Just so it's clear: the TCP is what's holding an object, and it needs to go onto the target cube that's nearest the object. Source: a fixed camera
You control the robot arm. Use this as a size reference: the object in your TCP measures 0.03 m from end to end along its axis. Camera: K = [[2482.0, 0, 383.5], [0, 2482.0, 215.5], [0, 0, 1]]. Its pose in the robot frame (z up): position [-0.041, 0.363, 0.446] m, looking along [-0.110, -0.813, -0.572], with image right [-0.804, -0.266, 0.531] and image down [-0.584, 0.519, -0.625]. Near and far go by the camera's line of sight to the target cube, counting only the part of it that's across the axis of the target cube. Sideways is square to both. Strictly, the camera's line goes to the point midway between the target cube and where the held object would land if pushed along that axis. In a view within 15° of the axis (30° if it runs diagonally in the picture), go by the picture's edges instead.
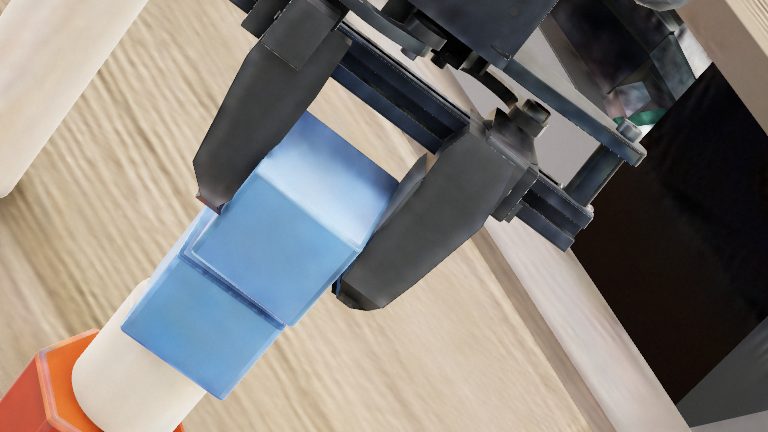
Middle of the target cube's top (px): (250, 258)
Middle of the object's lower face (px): (262, 256)
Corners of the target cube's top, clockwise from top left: (217, 188), (320, 263), (285, 330), (176, 252)
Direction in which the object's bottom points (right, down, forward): [-0.53, 0.60, 0.60]
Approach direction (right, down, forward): [-0.53, 0.62, 0.57]
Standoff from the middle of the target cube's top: 4.2 mm
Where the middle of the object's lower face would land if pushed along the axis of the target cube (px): (253, 268)

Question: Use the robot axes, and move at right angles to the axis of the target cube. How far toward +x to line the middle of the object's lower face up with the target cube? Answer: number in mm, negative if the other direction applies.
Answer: 1.7

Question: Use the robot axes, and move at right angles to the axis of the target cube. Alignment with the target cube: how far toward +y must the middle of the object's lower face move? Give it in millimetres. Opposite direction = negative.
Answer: -2.5

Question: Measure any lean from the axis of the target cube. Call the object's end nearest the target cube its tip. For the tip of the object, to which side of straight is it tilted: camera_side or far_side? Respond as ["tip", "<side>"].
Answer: ["tip", "far_side"]

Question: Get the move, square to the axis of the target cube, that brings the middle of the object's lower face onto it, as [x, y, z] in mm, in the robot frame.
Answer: [1.7, -2.5, 0.0]

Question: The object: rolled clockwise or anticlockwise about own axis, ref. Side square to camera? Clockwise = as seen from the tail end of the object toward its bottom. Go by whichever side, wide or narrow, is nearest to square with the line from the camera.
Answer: Anticlockwise

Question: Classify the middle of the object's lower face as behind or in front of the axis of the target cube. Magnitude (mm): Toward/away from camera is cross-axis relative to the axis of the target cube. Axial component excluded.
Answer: In front, 2.3 mm

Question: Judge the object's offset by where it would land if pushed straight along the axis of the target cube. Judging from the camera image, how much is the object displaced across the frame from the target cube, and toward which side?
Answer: 1.9 mm toward the right

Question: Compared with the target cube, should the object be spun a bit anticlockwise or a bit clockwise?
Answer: anticlockwise

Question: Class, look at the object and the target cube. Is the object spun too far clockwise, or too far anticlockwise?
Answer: clockwise

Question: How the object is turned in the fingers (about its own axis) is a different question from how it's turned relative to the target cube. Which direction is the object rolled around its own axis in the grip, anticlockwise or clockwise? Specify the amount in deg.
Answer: Clockwise, 1 degree

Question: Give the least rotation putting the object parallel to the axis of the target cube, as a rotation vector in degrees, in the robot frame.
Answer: [2, 1, 0]
